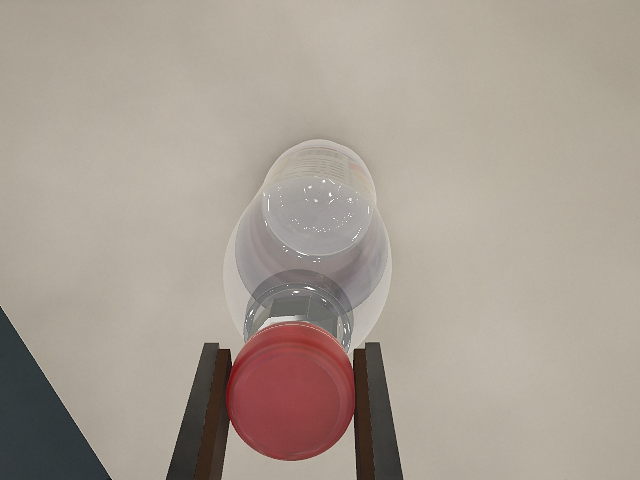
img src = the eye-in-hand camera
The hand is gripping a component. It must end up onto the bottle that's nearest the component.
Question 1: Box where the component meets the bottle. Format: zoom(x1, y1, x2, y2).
zoom(170, 280, 370, 480)
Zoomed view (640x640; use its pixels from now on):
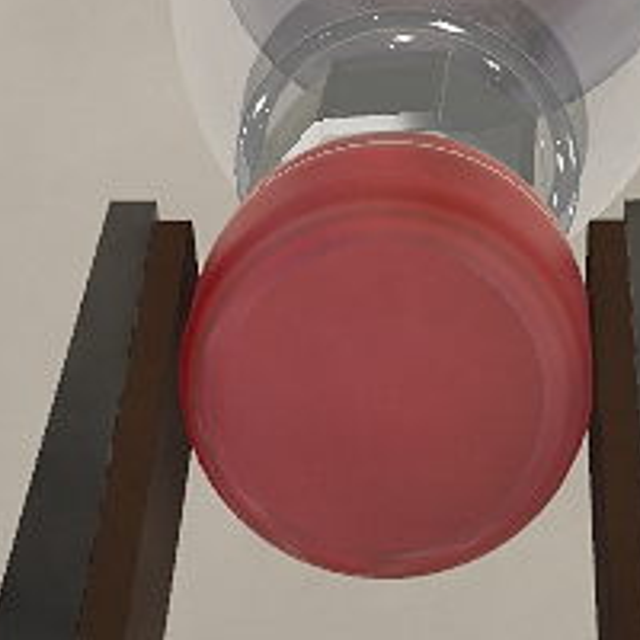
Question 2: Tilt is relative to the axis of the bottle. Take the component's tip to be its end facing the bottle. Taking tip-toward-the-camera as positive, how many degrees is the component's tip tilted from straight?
-9 degrees
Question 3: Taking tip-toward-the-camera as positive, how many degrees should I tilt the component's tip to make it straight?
9 degrees
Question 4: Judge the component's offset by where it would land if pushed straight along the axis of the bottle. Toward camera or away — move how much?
3.3 mm toward the camera.
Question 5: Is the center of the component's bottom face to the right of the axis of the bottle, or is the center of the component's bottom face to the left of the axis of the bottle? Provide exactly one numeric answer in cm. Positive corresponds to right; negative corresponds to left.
+0.08
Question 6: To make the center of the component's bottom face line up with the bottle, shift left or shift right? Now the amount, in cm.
0.08 cm left
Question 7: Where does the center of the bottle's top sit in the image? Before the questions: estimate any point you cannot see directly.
(394, 252)
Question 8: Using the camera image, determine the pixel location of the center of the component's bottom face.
(394, 313)
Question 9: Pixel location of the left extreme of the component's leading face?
(206, 284)
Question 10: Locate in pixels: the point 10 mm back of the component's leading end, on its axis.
(388, 358)
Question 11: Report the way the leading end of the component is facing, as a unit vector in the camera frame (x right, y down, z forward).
[0.00, -0.14, 0.99]
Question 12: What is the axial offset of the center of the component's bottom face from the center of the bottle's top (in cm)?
0.46
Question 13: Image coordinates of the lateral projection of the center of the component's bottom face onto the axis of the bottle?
(390, 277)
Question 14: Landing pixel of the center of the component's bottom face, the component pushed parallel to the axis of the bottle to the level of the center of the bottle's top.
(398, 287)
